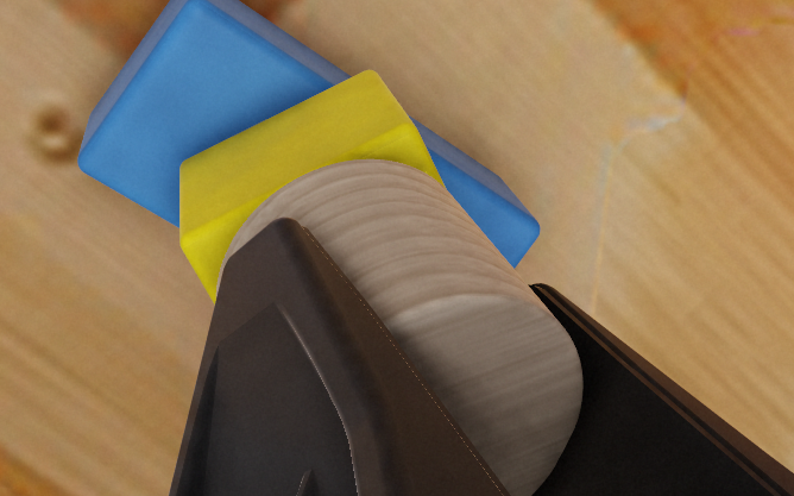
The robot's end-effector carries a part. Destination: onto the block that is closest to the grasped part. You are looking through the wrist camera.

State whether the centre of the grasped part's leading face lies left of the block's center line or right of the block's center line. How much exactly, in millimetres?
0.3 mm left

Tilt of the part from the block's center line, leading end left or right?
left

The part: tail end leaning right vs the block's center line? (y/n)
yes

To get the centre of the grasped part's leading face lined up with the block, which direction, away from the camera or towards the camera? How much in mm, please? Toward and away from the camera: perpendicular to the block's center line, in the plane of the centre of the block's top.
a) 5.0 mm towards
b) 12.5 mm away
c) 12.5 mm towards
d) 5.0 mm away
d

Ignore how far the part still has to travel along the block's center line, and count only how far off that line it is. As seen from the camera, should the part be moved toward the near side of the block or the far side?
far

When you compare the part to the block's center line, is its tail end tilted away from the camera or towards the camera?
away

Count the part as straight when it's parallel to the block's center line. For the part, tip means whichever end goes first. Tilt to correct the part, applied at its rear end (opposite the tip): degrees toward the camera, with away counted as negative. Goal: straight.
12°

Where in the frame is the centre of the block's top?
[356, 294]

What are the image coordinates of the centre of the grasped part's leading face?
[347, 277]

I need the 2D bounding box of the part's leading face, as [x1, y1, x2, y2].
[215, 157, 467, 387]

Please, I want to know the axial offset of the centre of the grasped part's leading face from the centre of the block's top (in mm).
5.3

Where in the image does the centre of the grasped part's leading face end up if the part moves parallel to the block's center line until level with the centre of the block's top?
[341, 259]
